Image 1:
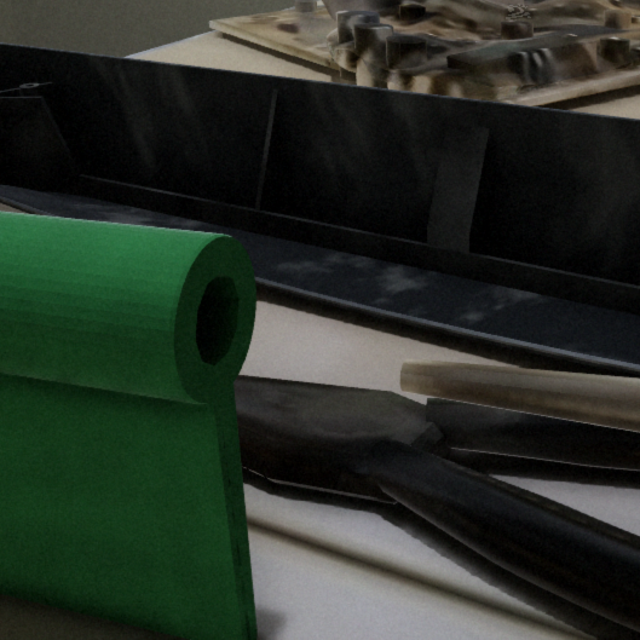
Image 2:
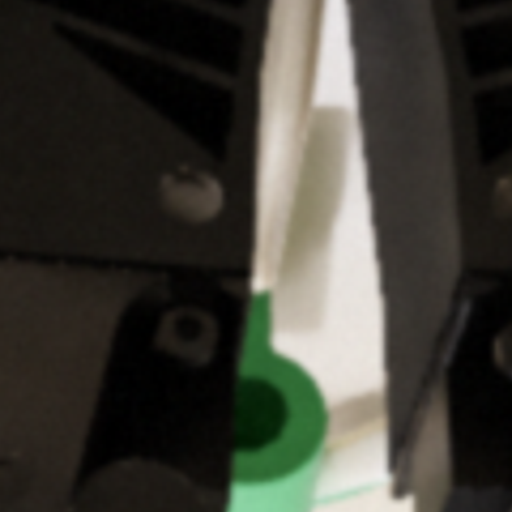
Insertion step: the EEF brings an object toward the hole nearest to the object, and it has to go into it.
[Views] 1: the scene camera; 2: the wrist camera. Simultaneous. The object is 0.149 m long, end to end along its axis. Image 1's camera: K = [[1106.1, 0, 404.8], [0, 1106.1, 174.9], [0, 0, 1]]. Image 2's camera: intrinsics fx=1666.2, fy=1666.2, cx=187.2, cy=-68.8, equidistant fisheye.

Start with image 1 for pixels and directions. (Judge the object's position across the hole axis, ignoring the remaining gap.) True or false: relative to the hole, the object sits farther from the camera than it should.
True

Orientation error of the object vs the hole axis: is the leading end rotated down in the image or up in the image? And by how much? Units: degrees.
0.7° down

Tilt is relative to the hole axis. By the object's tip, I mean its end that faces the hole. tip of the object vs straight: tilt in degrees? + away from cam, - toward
+1.9°

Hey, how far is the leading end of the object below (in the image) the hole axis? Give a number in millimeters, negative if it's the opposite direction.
+4
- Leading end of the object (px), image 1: (405, 375)
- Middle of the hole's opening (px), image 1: (218, 319)
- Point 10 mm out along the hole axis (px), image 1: (288, 328)
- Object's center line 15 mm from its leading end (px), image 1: (524, 390)
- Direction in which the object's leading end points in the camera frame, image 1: [-0.93, -0.06, 0.36]
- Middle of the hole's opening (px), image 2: (245, 413)
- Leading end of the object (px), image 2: (259, 277)
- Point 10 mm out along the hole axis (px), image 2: (249, 374)
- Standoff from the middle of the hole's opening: 26 mm
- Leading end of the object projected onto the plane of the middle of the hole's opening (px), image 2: (248, 386)
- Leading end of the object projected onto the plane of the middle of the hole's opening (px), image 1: (220, 349)
